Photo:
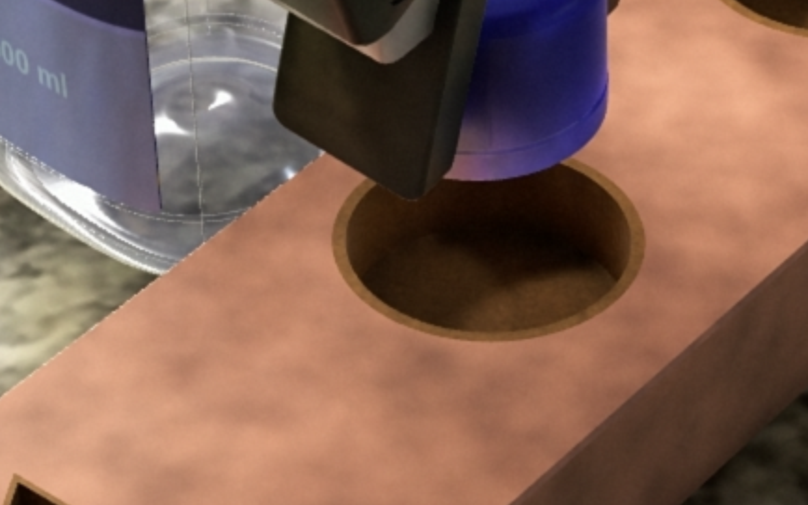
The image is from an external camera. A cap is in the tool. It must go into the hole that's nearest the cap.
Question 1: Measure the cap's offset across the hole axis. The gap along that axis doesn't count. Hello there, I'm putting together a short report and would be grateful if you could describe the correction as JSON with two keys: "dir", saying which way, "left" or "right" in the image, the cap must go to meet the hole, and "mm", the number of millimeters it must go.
{"dir": "right", "mm": 1.4}
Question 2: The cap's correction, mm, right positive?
1.4 mm
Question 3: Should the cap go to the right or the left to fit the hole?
It should go to the right.
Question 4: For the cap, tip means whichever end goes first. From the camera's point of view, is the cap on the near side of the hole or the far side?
The near side.
